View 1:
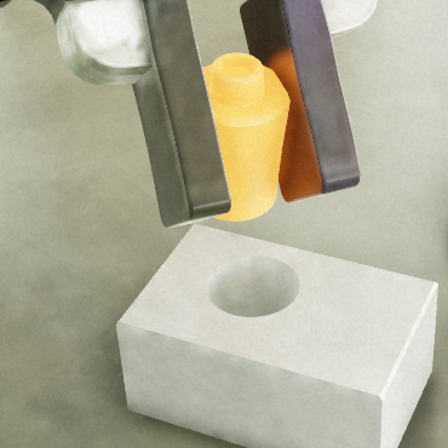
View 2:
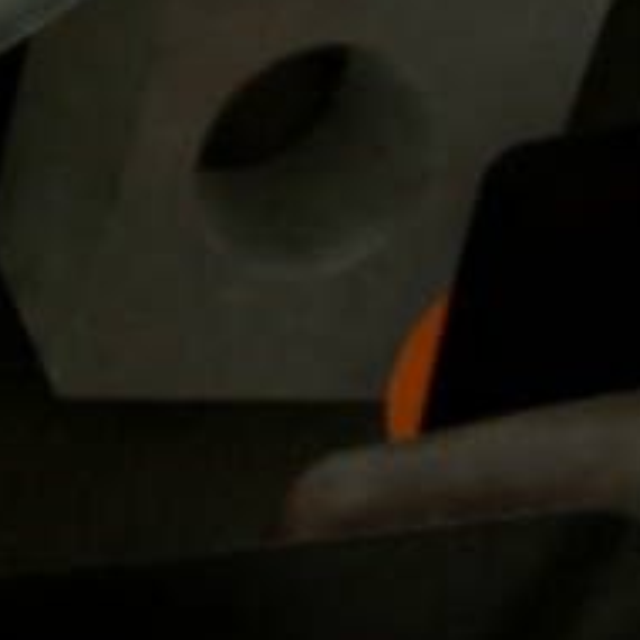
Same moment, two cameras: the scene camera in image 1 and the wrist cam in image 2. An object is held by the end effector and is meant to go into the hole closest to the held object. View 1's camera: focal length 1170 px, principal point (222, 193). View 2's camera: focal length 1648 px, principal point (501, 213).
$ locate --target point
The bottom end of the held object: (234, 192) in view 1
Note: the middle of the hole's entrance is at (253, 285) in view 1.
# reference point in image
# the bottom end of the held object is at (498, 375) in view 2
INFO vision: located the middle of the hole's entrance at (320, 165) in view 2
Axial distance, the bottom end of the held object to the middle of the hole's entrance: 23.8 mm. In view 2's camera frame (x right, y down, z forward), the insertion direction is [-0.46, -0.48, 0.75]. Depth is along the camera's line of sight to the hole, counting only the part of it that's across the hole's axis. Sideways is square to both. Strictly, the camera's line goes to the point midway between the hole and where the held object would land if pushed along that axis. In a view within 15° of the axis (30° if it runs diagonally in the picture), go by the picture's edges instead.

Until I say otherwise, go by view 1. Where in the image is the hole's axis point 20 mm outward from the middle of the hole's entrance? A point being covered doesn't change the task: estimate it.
(248, 203)

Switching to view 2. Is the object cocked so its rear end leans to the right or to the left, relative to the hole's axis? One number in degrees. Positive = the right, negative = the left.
7

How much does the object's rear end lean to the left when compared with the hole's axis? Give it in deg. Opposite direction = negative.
-7

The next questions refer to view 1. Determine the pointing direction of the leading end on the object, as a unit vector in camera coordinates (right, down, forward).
[-0.01, 0.74, 0.67]

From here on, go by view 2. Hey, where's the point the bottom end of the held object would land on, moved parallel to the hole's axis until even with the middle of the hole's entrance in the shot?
(345, 189)

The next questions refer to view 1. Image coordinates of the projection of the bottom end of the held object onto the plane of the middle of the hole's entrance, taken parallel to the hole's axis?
(239, 291)

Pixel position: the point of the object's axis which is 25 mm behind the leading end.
(237, 82)

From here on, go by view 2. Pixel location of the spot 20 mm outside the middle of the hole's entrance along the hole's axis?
(444, 317)

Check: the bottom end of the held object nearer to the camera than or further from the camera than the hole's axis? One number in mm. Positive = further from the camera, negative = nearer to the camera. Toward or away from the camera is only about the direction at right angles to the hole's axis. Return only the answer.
3.0

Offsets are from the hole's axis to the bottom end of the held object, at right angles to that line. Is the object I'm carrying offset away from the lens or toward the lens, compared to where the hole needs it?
It's offset away from the lens.

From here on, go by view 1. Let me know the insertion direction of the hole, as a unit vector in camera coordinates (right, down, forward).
[0.05, 0.81, 0.58]

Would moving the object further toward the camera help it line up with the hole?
No

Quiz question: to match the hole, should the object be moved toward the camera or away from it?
Away from it
